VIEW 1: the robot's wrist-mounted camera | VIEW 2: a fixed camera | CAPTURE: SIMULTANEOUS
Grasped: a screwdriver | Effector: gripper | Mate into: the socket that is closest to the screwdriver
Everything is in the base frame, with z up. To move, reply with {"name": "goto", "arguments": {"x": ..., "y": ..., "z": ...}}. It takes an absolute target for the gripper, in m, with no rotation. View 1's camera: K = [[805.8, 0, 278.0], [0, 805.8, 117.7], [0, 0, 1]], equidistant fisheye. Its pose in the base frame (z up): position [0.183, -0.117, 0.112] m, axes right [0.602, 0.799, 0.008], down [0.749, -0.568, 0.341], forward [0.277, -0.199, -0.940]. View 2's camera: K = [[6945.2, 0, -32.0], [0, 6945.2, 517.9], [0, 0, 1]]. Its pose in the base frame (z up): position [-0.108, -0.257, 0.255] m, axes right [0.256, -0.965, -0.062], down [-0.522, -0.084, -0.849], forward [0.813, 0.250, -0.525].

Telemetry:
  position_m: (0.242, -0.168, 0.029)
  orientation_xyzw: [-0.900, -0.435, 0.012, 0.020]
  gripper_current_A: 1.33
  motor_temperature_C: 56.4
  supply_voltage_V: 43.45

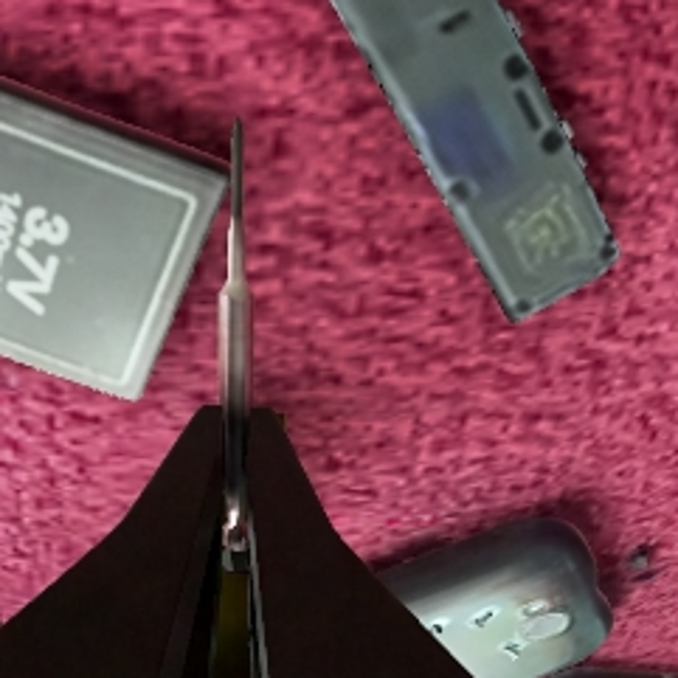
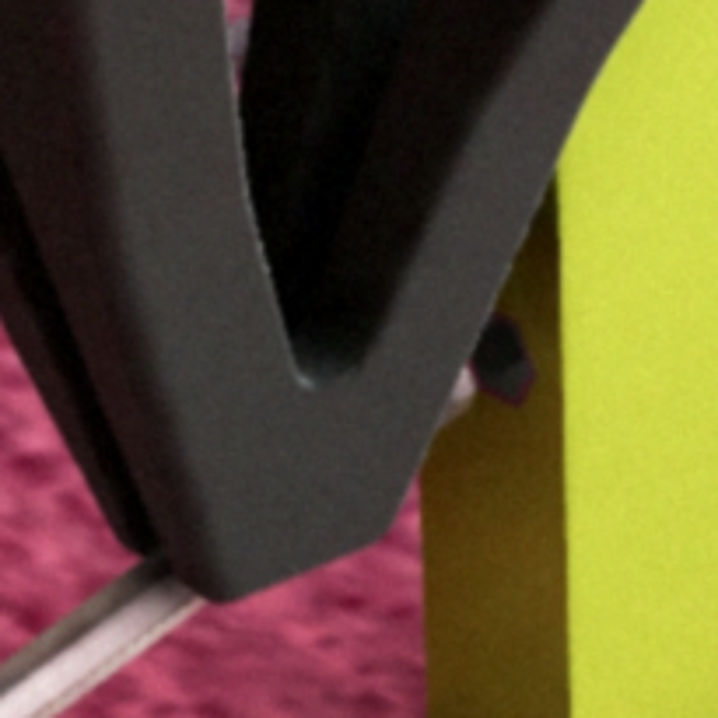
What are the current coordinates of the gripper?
(0.242, -0.168, 0.029)
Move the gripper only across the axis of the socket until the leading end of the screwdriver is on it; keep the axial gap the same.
{"name": "goto", "arguments": {"x": 0.242, "y": -0.168, "z": 0.029}}
